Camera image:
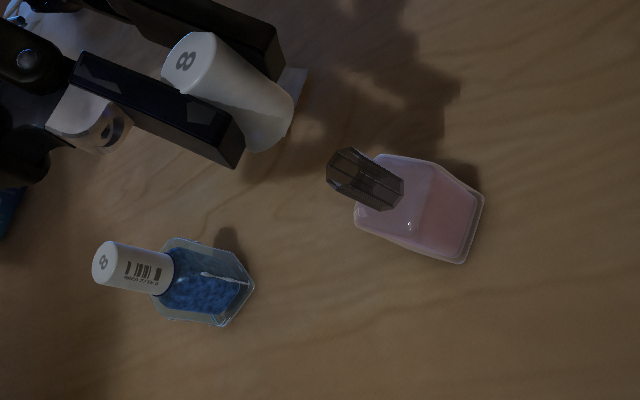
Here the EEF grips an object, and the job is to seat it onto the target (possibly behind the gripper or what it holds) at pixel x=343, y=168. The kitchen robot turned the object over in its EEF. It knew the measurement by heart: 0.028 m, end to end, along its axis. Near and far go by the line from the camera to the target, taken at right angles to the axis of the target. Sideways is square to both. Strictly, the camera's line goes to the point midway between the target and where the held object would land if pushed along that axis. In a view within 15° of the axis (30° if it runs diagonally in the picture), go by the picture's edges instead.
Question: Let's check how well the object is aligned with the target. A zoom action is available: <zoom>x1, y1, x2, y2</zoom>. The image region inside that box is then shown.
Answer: <zoom>60, 40, 380, 360</zoom>
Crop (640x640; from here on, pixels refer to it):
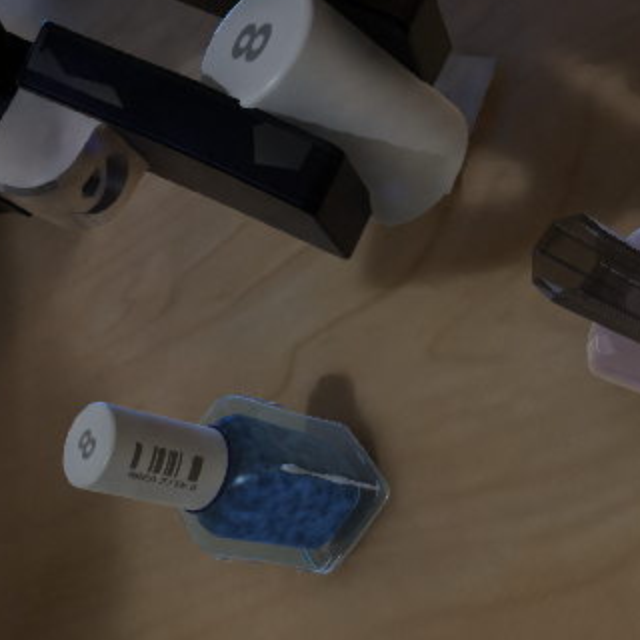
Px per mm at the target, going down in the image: 7.0
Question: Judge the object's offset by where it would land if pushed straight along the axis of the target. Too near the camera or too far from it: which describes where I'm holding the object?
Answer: Too far from it.
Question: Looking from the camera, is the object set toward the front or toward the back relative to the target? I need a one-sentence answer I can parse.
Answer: It is set toward the back.
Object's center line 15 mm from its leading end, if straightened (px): (325, 114)
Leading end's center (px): (412, 162)
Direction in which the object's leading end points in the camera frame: [0.57, 0.38, 0.73]
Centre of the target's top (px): (566, 257)
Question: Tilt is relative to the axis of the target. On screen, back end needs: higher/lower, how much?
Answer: Lower, 6°
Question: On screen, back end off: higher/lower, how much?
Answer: Higher, 6°
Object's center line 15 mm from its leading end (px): (330, 101)
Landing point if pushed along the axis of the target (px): (551, 238)
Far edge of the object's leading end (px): (375, 142)
